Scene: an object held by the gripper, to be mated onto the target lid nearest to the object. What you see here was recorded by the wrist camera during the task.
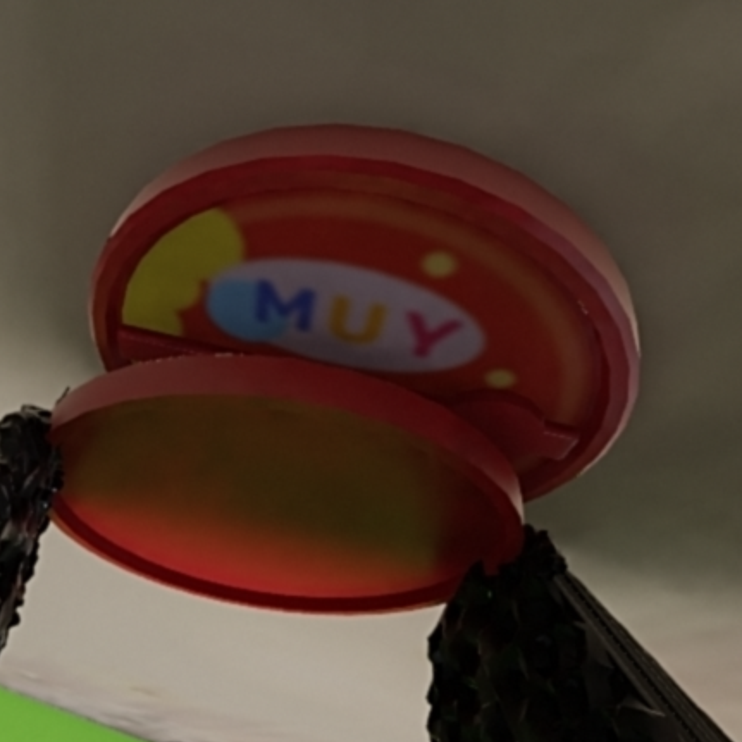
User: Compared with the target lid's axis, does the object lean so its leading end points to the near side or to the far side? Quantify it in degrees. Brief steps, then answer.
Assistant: Leading end at (270, 497)
10 mm back along its center line: (258, 586)
If it were straight, that would be at (247, 584)
The difference has a component of 0.3 px to the far side
At about 3.47 px/mm, that's 0.3 / 3.47 = 0.1 mm
Its tail end leans asin(0.1 / 10) = 1° that way, so its leading end points to the near side
=> near side, 1°
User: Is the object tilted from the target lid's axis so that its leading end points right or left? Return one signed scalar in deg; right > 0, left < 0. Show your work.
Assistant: Leading end at (270, 497)
10 mm back along its center line: (258, 586)
If it were straight, that would be at (247, 584)
The difference has a component of 11.1 px right
At about 10.03 px/mm, that's 11.1 / 10.03 = 1.1 mm
Its tail end leans asin(1.1 / 10) = 6° that way, so its leading end points left
=> -6
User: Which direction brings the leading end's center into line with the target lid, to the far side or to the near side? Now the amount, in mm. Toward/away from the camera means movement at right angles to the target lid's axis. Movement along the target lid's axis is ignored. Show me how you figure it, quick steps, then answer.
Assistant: Leading end at (270, 497), target lid at (334, 396)
Gap along the axis ≈ 5.3 mm
Pushed straight on, it lands at (281, 457)
Its miss has a component of 71.2 px to the far side
Scale that way ≈ 5.33 px/mm
Offset = 71.2 / 5.33 = 13.4 mm
=> near side, 13.4 mm
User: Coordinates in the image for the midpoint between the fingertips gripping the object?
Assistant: (270, 505)
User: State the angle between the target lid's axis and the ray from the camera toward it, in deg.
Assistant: 53°
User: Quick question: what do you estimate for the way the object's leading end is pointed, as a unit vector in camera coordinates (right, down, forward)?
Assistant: [0.15, -0.83, 0.54]
